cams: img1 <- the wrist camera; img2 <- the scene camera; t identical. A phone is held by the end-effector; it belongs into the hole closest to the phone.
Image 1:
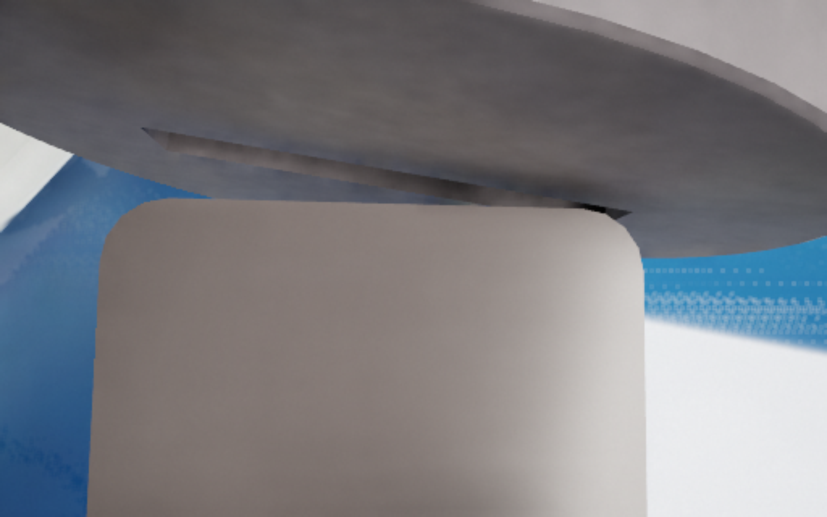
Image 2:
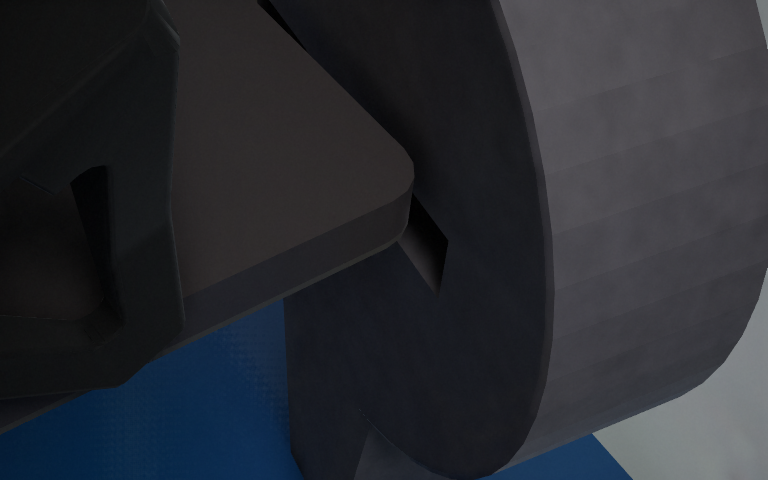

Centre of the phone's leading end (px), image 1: [379, 209]
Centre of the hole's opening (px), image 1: [389, 179]
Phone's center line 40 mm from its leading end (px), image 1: [374, 485]
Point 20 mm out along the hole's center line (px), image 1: [369, 296]
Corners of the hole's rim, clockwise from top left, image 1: [139, 126], [633, 211], [603, 225], [165, 150]
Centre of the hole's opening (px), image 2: [341, 130]
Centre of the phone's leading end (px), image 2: [306, 77]
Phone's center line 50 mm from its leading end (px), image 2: [55, 176]
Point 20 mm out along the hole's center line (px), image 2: [246, 157]
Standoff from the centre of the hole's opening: 7.8 mm
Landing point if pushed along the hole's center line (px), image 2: [344, 67]
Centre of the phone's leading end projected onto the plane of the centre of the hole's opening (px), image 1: [387, 158]

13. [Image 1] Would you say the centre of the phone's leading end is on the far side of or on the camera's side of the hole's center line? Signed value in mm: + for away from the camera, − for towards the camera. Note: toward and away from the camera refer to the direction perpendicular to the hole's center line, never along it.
-14.9

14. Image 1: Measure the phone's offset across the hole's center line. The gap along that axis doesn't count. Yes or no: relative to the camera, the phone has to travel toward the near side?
No

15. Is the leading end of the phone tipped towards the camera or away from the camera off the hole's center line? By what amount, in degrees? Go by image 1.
Towards, 0.6 deg

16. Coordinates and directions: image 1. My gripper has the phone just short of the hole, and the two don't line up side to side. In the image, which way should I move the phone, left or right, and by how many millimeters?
Right, 0.8 mm

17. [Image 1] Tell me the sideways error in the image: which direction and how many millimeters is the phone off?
Left, 0.8 mm

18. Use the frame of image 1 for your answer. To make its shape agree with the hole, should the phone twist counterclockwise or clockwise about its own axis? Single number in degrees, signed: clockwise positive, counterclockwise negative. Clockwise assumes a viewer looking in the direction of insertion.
-0.9

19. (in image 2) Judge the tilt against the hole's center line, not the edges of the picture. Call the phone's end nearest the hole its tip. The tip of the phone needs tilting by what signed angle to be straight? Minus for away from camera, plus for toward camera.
+5.6°

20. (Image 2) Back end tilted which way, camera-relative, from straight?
Toward the camera.
